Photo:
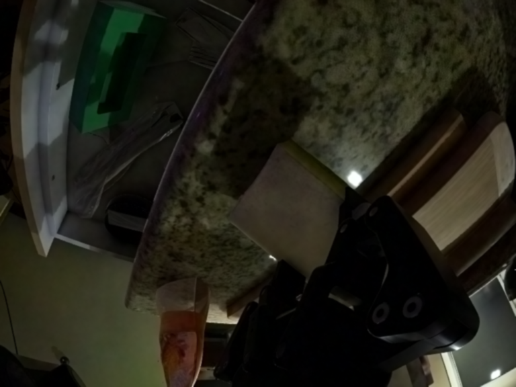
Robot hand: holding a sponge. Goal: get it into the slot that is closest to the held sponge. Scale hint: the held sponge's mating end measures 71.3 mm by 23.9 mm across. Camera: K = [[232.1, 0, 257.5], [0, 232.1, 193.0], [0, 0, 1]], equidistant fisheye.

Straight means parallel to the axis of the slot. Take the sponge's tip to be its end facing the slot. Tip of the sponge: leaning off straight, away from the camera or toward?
Away
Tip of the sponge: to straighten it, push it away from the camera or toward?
Toward
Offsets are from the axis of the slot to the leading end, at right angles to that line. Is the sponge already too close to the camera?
No
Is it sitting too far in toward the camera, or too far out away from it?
Too far out away from it
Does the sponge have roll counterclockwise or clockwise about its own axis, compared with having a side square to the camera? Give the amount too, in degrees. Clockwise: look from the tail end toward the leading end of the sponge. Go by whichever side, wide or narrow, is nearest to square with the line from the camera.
Counterclockwise, 34 deg
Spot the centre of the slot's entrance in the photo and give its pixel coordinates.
[119, 74]
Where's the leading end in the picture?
[255, 180]
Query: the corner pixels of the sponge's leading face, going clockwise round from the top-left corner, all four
[275, 144], [289, 136], [241, 205], [225, 219]
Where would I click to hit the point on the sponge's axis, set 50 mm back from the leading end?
[313, 228]
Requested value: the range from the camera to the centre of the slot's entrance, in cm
21.3 cm
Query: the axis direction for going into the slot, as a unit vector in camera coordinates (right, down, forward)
[-0.78, -0.63, 0.01]
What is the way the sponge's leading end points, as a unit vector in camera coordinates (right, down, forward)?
[-0.77, -0.63, 0.09]
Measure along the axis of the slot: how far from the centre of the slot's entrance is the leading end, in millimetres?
144 mm
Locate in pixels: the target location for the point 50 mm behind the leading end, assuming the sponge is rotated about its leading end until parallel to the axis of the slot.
[312, 227]
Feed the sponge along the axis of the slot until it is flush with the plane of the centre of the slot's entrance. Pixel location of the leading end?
[123, 75]
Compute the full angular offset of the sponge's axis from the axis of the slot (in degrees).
4 deg
